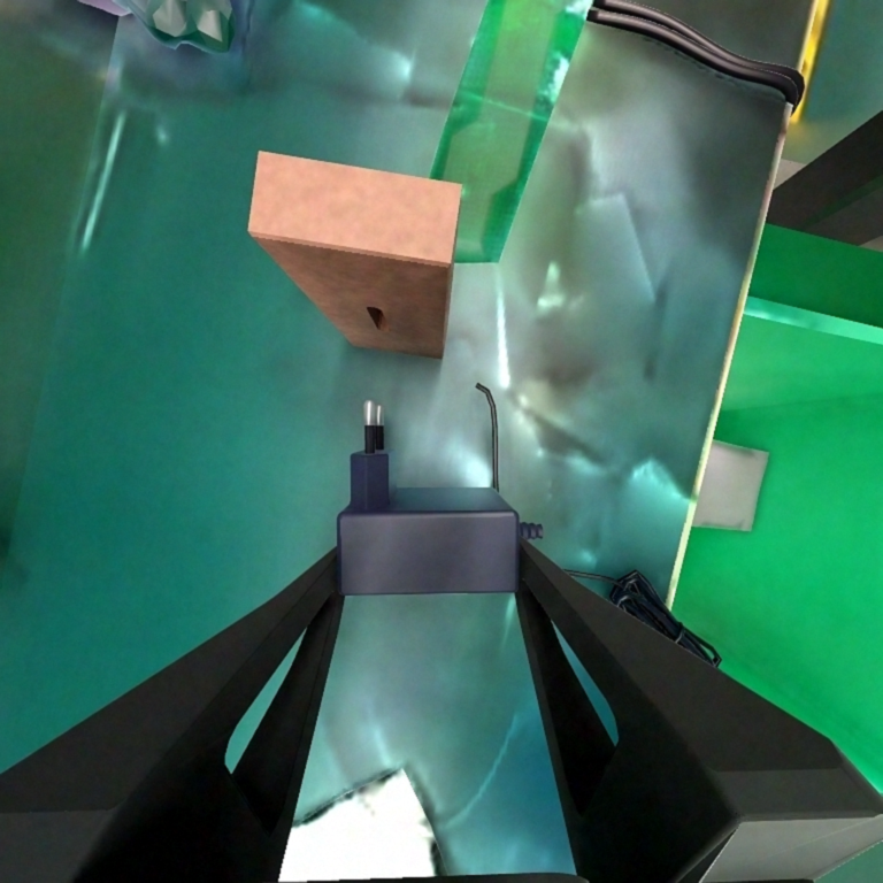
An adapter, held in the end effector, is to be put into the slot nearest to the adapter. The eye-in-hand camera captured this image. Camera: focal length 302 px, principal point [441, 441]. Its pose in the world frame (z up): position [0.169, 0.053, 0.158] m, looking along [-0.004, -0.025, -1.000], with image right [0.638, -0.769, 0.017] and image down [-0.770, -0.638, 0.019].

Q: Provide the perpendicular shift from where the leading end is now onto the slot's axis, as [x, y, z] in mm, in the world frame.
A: [-1.0, 1.7, 2.3]

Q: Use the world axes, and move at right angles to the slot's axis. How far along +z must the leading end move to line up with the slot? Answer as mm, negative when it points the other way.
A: 2.3

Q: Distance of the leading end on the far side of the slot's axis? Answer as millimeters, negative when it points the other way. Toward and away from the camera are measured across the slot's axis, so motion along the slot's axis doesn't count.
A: 1.8

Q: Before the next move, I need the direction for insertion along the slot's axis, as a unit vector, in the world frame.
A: [0.86, 0.52, 0.00]

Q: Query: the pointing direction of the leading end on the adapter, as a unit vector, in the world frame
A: [0.77, 0.64, 0.02]

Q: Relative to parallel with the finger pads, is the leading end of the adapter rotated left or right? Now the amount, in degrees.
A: 0°

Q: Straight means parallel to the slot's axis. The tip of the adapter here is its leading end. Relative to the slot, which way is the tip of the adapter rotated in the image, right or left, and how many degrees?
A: Left, 9 degrees
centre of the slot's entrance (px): [379, 320]
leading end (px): [374, 402]
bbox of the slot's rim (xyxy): [366, 307, 390, 331]
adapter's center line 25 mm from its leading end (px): [375, 466]
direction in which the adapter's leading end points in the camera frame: [0.00, -1.00, -0.04]
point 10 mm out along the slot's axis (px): [375, 347]
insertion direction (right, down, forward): [0.15, -0.99, -0.02]
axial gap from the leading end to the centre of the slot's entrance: 30.3 mm
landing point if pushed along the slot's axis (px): [385, 323]
